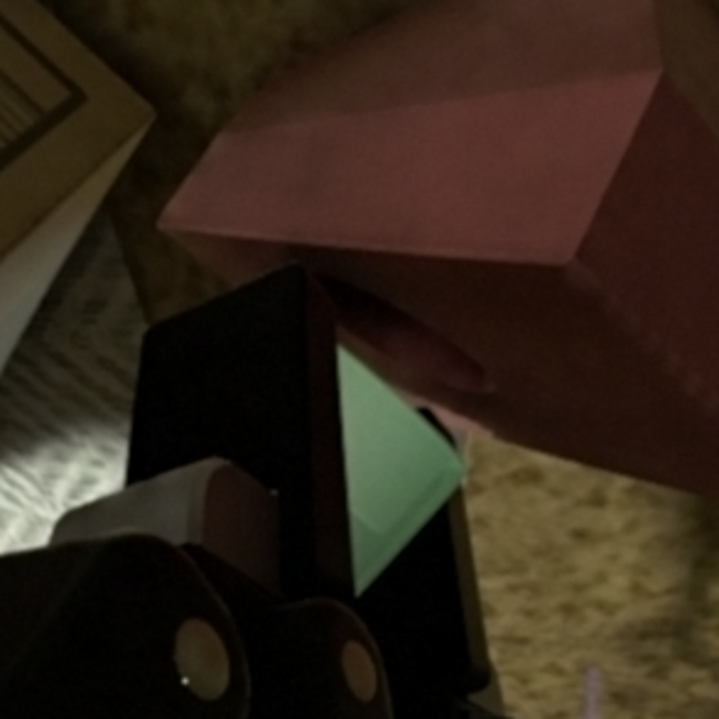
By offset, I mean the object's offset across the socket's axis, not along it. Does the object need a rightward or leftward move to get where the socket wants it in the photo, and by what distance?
Leftward, 3 mm
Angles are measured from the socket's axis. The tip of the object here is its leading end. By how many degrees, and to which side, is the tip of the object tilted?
12° to the right
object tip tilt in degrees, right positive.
12
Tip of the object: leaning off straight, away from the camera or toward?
Toward
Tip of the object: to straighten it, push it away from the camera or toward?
Away
